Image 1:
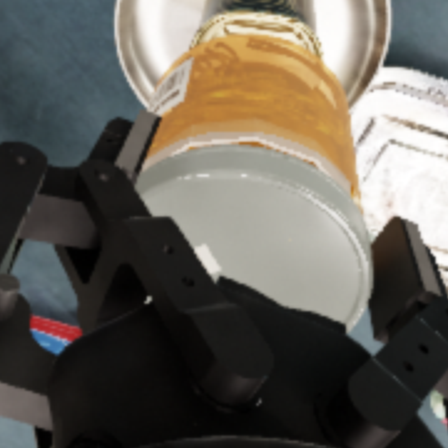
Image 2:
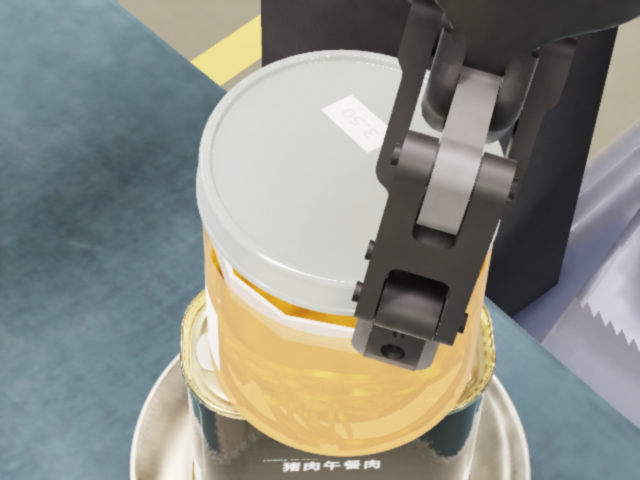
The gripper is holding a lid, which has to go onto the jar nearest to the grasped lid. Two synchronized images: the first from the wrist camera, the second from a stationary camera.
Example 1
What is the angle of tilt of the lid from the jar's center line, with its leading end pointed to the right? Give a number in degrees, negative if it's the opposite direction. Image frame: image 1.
1
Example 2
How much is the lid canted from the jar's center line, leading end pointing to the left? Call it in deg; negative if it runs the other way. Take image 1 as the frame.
-1
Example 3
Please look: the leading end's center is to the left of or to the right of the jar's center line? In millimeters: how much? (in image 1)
0 mm
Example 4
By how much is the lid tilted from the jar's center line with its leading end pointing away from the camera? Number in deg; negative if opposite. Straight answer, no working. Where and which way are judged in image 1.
4
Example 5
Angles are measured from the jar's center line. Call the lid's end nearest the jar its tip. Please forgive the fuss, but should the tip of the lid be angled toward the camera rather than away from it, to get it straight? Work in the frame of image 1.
Yes
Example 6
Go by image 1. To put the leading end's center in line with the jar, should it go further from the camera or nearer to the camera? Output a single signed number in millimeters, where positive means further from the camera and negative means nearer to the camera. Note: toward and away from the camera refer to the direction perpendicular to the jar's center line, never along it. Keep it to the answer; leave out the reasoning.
0
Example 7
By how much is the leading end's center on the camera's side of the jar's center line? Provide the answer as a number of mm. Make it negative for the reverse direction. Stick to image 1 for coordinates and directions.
0
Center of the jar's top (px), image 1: (238, 231)
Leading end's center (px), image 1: (235, 256)
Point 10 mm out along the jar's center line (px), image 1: (236, 252)
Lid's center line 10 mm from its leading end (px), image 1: (232, 277)
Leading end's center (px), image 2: (349, 190)
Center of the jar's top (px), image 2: (348, 217)
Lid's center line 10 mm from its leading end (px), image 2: (352, 167)
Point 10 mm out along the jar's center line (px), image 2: (349, 195)
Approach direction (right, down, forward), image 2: [-0.02, 0.59, 0.81]
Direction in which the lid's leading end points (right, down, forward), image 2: [-0.08, 0.60, 0.79]
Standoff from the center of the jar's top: 12 mm
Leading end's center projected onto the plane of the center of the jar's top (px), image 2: (347, 216)
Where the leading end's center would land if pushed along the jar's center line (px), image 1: (237, 232)
